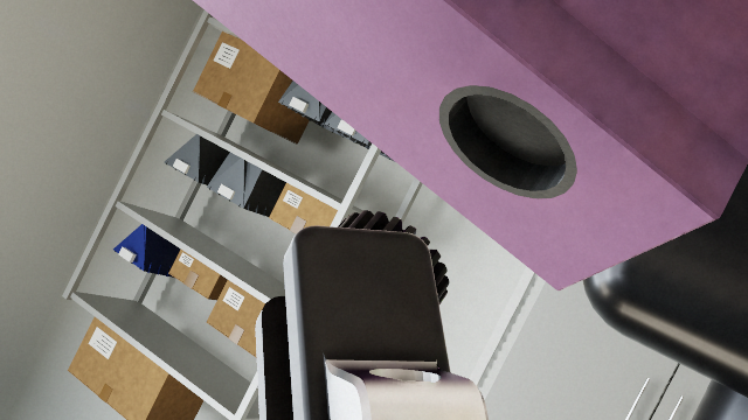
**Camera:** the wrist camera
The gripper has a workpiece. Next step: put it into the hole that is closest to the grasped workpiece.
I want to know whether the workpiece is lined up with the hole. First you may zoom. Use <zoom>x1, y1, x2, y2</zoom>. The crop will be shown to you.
<zoom>200, 0, 560, 360</zoom>
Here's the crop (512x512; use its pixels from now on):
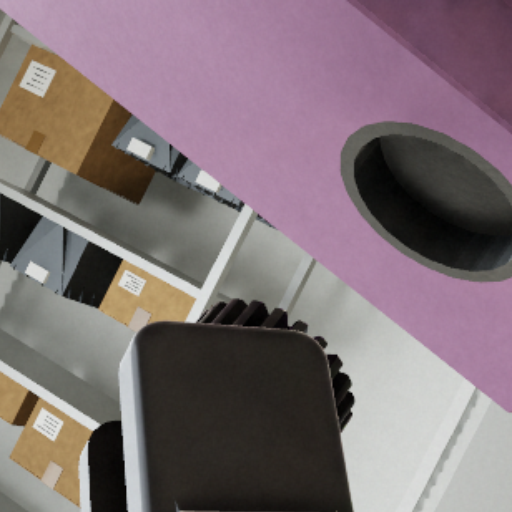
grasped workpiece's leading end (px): x=275, y=367
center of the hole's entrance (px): x=434, y=205
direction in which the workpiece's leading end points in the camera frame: [0.50, -0.61, 0.62]
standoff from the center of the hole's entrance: 32.6 mm
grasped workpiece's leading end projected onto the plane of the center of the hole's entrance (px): x=408, y=184

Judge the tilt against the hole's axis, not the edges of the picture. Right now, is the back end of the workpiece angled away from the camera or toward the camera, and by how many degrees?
Toward the camera, 13 degrees

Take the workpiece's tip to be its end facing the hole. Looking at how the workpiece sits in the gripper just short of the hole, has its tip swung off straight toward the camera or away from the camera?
Its tip has swung 13° away from the camera.
